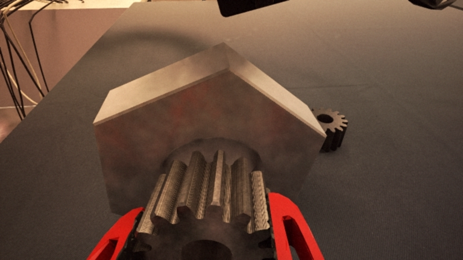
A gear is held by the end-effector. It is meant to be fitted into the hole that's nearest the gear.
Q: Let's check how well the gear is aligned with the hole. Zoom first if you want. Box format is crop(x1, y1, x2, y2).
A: crop(110, 0, 370, 260)
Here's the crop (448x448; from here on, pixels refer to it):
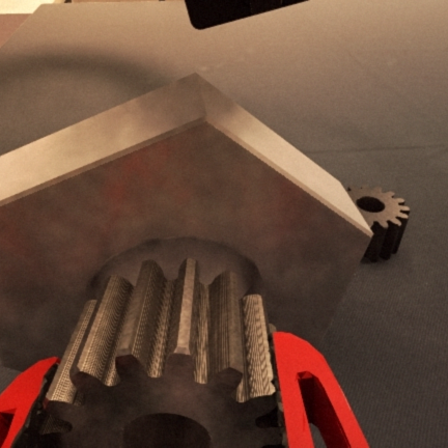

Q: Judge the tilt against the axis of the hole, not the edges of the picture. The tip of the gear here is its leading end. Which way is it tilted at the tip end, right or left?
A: right

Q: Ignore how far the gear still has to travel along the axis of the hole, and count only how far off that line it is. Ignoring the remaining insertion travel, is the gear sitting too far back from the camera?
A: No.

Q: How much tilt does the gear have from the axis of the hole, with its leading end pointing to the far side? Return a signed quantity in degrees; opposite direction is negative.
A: 11

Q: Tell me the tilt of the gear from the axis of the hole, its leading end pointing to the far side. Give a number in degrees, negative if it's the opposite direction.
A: 11

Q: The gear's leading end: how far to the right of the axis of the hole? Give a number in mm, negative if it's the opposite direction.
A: -0.2

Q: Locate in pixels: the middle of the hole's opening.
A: (176, 305)

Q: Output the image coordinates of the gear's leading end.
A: (178, 339)

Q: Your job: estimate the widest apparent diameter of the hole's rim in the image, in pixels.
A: 184

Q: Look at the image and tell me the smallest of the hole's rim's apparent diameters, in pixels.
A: 123

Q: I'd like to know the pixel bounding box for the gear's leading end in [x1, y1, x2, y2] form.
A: [81, 256, 274, 407]

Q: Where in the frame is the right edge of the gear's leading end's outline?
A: (276, 338)

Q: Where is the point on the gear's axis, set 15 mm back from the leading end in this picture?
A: (171, 394)

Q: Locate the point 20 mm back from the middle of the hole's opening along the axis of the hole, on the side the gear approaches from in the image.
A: (182, 378)

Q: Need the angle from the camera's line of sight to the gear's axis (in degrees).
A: 42

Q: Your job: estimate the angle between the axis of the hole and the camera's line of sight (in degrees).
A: 48

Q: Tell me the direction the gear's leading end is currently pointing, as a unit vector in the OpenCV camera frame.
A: [0.02, -0.46, 0.89]

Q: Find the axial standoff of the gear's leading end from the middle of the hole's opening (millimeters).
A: 12.7

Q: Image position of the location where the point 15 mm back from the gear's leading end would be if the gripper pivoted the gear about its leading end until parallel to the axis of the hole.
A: (183, 403)
